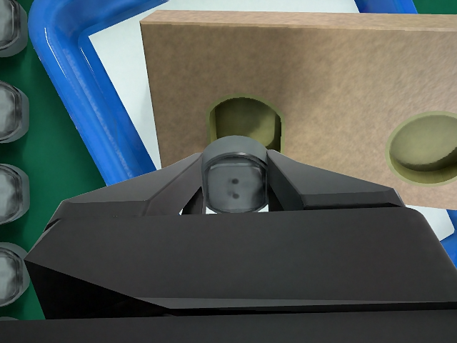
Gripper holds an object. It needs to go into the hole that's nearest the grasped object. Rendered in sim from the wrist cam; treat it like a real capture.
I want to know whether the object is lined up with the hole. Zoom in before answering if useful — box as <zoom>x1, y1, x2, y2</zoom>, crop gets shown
<zoom>170, 60, 330, 220</zoom>
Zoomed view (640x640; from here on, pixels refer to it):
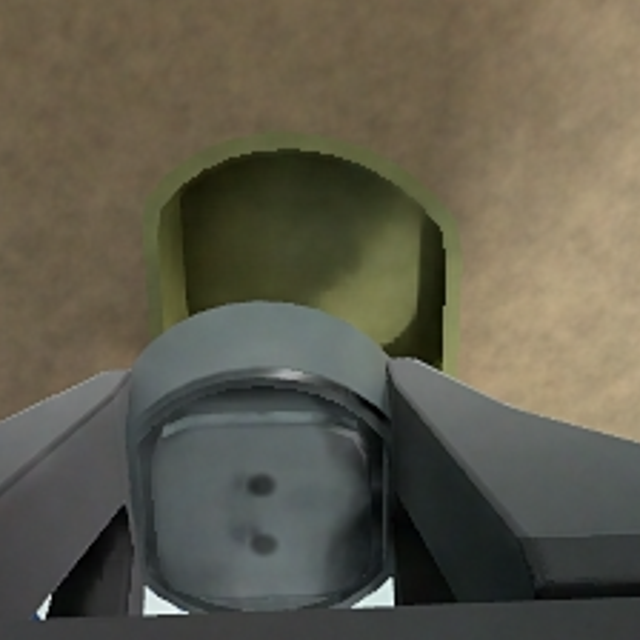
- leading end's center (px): [263, 427]
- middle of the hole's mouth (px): [299, 301]
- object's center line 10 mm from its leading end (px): [263, 489]
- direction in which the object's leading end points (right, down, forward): [0.02, -0.56, 0.83]
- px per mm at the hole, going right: 10.1
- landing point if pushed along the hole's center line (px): [298, 345]
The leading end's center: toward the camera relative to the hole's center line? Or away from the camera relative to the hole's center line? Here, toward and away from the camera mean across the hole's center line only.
away
